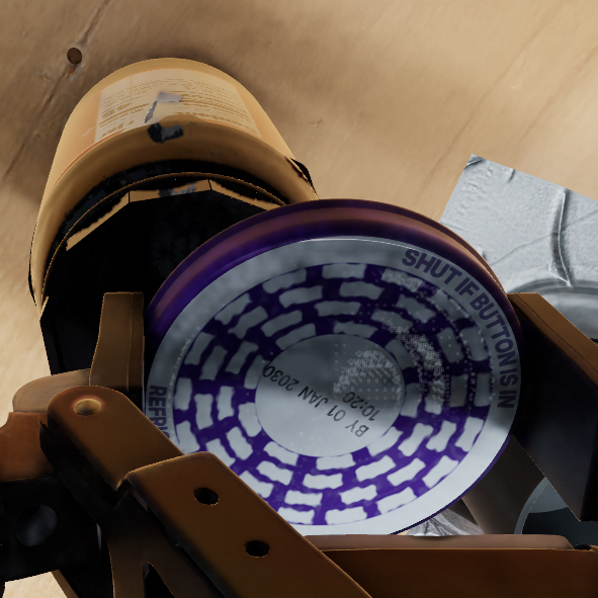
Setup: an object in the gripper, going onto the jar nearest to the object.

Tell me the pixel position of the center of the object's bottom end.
[321, 372]

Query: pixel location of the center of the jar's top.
[190, 334]

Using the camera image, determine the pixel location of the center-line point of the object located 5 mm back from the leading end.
[327, 389]

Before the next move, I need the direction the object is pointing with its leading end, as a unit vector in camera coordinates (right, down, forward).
[-0.01, -0.43, 0.90]

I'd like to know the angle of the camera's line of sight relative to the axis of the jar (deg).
26°

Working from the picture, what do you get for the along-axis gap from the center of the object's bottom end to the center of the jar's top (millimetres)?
23.3 mm

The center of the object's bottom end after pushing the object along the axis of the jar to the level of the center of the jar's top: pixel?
[298, 317]

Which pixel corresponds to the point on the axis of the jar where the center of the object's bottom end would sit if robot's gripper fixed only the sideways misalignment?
[199, 392]

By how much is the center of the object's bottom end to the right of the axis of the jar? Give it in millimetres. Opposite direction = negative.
21.5

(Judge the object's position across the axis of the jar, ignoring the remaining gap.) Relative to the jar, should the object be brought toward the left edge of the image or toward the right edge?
It should be brought toward the left edge.

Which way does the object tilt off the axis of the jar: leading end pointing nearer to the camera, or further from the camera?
Nearer

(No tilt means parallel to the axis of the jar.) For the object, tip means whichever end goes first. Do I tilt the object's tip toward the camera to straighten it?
No.

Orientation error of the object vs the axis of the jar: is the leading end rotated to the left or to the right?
Right

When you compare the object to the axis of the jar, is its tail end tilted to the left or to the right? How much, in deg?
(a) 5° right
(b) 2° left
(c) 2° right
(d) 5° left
b

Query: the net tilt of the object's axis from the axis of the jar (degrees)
6°
